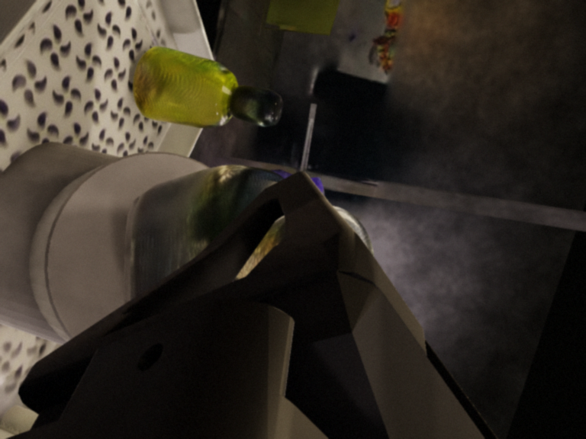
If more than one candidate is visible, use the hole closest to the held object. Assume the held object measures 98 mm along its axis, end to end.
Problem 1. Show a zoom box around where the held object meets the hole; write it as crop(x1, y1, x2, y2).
crop(40, 100, 320, 380)
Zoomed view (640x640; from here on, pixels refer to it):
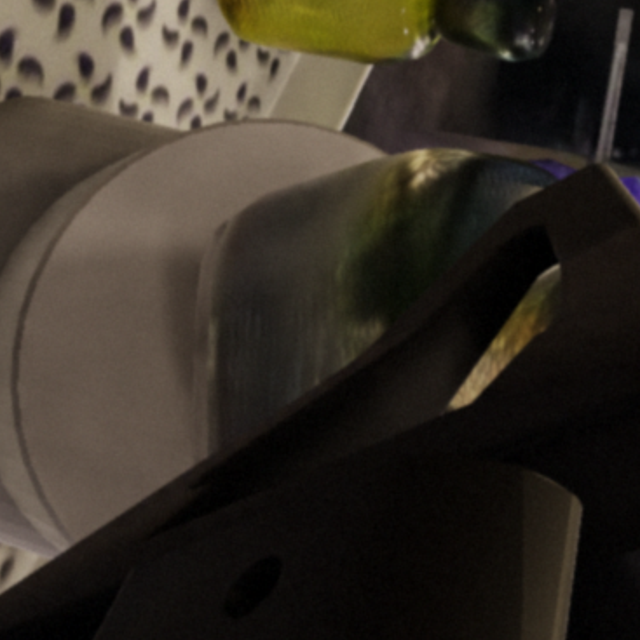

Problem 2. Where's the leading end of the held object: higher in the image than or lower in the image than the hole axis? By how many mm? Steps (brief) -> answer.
Leading end at (301, 365), hole at (292, 367)
Gap along the axis ≈ 18.2 mm
Pushed straight in, it lands at (263, 364)
Its miss has a component of 2.7 px up in the image
Scale that way ≈ 4.96 px/mm
Offset = 2.7 / 4.96 = 0.5 mm
So: 0.5 mm higher

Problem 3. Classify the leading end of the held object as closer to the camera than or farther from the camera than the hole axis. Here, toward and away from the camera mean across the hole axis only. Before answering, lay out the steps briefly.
Leading end at (301, 365), hole at (292, 367)
Gap along the axis ≈ 18.2 mm
Pushed straight in, it lands at (263, 364)
Its miss has a component of 29.6 px closer to the camera
Scale that way ≈ 4.74 px/mm
Offset = 29.6 / 4.74 = 6.2 mm
So: closer
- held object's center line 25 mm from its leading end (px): (365, 366)
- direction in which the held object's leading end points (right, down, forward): [-0.63, 0.06, 0.77]
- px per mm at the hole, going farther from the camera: 4.7
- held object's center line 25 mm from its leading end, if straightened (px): (363, 367)
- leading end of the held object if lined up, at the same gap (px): (332, 369)
